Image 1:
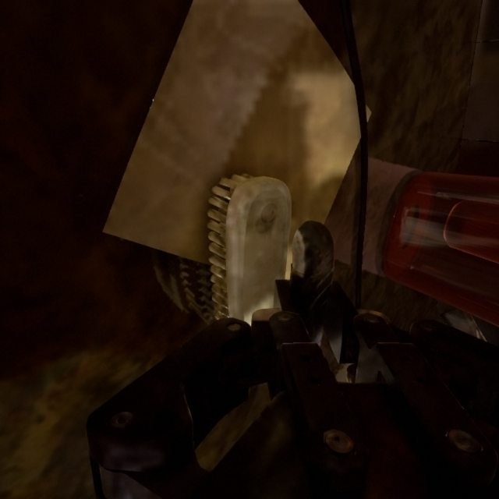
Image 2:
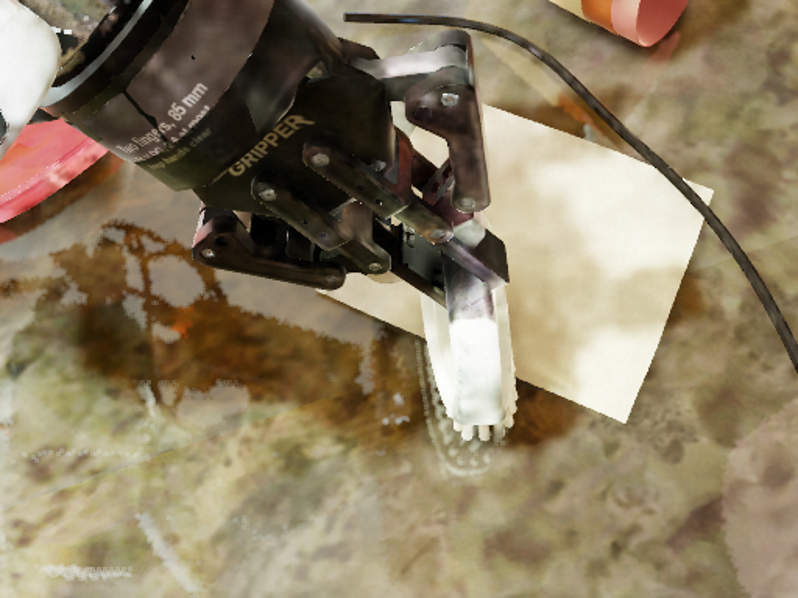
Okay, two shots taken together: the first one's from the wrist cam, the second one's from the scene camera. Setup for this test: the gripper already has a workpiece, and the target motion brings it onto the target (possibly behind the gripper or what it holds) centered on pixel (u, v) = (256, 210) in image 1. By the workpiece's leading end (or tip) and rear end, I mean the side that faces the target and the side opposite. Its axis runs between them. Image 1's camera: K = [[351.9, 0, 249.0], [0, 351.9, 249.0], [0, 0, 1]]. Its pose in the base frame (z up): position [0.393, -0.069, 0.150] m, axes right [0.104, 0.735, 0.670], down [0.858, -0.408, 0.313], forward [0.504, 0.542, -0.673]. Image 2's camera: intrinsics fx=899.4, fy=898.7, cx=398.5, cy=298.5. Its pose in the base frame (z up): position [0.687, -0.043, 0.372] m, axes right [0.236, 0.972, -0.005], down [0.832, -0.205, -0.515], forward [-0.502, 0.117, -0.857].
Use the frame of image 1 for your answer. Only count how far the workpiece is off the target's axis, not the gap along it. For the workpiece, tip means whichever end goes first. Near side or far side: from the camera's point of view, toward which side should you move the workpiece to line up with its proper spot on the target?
Far side
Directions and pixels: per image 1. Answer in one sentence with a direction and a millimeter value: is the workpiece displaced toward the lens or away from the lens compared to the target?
It is displaced 3.6 mm toward the lens.
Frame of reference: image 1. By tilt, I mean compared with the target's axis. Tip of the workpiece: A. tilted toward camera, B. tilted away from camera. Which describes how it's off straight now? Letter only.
B
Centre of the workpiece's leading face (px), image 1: (234, 261)
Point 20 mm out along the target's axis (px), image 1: (281, 219)
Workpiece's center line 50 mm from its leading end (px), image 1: (298, 295)
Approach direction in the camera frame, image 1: [-0.67, -0.31, 0.67]
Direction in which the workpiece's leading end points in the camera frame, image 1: [-0.65, -0.31, 0.69]
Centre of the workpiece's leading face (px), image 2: (469, 337)
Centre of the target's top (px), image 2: (504, 290)
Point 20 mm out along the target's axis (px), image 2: (508, 267)
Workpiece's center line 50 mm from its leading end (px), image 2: (474, 278)
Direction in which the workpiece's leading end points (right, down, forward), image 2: [0.03, 0.53, 0.85]
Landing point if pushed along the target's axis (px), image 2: (469, 341)
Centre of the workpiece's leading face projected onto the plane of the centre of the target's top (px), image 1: (231, 259)
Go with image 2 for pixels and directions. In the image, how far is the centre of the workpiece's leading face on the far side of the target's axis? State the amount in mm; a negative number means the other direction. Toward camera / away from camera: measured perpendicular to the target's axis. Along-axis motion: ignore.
-30.5
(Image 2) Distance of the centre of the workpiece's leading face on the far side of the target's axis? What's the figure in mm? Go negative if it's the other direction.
-30.5
